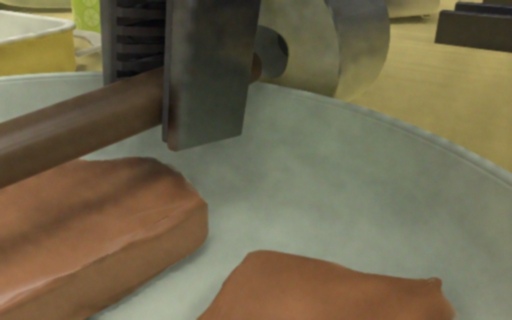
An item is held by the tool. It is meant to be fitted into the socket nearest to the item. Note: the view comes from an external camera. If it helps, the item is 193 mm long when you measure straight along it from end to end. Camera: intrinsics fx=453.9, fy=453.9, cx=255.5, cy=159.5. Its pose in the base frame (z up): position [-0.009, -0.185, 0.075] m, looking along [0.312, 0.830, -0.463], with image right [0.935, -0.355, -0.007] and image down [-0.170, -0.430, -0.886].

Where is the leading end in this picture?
(250, 62)
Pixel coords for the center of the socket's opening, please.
(263, 51)
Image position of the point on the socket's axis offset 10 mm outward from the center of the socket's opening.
(243, 58)
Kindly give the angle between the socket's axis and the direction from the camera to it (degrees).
39°
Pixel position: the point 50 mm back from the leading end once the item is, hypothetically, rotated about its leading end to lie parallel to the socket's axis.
(106, 112)
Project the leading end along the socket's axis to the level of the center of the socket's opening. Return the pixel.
(267, 56)
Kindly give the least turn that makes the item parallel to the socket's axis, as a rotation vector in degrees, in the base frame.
[0, 0, 0]
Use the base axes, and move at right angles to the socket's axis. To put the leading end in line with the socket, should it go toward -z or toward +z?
+z
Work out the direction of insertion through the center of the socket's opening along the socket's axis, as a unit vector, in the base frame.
[0.86, 0.52, 0.00]
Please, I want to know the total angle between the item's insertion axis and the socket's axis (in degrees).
1°
